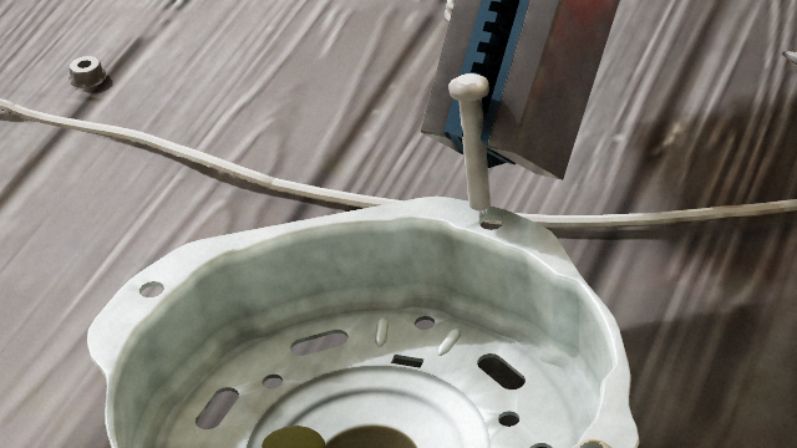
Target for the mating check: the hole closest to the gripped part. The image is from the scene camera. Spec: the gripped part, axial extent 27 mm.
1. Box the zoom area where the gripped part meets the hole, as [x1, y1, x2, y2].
[340, 60, 550, 270]
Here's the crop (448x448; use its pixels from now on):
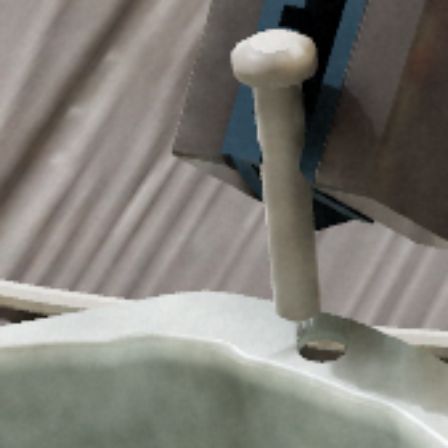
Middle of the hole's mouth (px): (322, 346)
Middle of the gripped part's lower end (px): (298, 314)
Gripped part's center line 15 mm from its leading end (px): (285, 167)
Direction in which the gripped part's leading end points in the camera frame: [0.10, 0.85, 0.52]
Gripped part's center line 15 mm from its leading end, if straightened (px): (289, 179)
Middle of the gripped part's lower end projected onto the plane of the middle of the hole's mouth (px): (299, 328)
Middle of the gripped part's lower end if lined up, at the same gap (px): (321, 331)

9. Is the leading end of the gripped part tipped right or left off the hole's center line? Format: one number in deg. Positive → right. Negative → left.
+1.4

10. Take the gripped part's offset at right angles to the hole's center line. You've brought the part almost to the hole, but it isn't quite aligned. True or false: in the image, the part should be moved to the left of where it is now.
False

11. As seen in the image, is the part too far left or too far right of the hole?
Too far left

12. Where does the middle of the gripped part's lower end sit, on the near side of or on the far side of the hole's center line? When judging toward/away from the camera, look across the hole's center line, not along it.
Far side

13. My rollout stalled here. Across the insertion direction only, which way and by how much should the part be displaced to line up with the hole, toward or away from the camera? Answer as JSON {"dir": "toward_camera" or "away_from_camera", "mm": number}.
{"dir": "toward_camera", "mm": 2.7}

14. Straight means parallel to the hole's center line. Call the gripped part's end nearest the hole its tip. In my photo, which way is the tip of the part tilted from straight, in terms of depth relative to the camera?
Toward the camera

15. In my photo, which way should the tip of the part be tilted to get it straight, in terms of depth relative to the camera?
Away from the camera
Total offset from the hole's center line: 3.4 mm
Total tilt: 7.3 degrees
